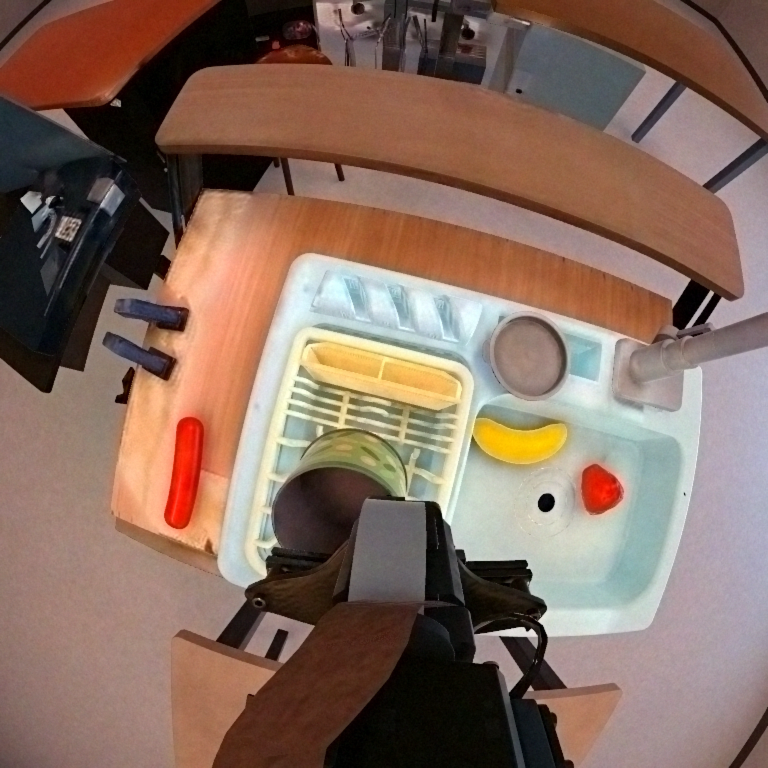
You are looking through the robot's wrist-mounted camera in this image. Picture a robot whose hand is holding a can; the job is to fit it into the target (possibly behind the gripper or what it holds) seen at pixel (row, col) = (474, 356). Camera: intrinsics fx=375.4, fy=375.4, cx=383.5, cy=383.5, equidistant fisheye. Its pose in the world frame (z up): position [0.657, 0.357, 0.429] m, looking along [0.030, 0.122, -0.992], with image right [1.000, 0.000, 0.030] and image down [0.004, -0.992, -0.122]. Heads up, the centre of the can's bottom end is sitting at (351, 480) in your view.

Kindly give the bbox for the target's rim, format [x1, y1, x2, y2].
[250, 334, 467, 603]

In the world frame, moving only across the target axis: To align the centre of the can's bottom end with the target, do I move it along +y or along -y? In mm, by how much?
+y, 1 mm

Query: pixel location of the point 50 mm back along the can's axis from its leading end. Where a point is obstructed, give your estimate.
(338, 522)

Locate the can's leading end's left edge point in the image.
(297, 478)

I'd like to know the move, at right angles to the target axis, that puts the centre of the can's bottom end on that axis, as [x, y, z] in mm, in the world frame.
[1.8, 0.7, 0.0]

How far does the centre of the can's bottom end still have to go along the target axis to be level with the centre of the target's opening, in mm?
Hard to tell from nearly end-on: probably 22 to 48 mm. A look from the side would settle it.

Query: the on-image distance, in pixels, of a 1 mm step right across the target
1.5

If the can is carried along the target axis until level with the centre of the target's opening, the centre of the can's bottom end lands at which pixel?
(353, 475)

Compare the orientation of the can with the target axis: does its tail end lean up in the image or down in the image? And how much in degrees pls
down, 16.0°

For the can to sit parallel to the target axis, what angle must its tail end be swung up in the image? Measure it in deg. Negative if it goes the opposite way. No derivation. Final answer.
16.0

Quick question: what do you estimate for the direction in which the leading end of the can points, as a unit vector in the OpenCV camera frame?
[0.05, -0.16, 0.99]

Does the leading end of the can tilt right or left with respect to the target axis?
right

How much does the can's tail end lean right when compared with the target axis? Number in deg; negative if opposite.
-4.3

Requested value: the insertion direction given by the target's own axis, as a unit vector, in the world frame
[0.00, 0.00, -1.00]

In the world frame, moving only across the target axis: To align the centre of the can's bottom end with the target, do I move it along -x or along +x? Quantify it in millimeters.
+x, 2 mm
